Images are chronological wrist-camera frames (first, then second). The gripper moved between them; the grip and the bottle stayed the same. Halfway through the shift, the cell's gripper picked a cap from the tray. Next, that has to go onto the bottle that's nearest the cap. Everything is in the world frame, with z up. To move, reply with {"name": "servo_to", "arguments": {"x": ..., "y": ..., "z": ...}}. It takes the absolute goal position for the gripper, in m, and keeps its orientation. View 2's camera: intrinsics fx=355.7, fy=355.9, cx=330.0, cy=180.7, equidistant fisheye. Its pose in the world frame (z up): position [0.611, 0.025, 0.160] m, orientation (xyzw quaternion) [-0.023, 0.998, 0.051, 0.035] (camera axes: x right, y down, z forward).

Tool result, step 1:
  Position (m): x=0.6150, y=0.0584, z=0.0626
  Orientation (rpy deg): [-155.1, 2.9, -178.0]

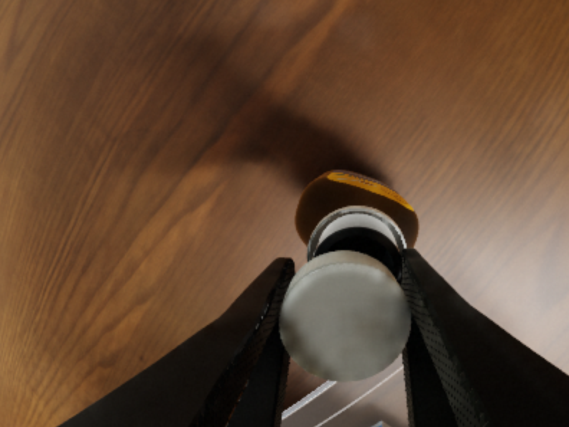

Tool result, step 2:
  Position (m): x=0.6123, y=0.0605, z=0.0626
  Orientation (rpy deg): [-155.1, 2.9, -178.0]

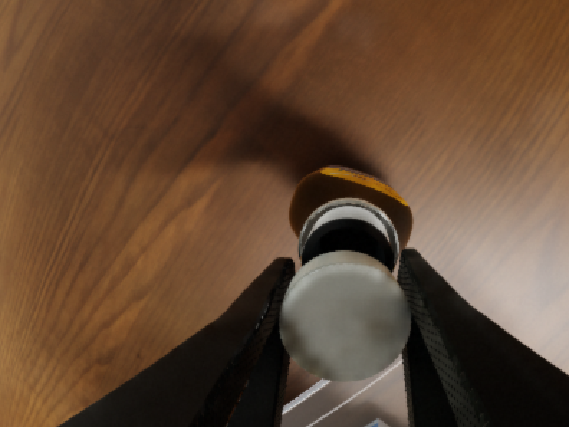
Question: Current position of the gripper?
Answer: x=0.6123, y=0.0605, z=0.0626
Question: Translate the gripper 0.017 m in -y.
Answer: {"name": "servo_to", "arguments": {"x": 0.6123, "y": 0.0435, "z": 0.0626}}
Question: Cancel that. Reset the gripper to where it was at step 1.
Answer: {"name": "servo_to", "arguments": {"x": 0.6150, "y": 0.0584, "z": 0.0626}}
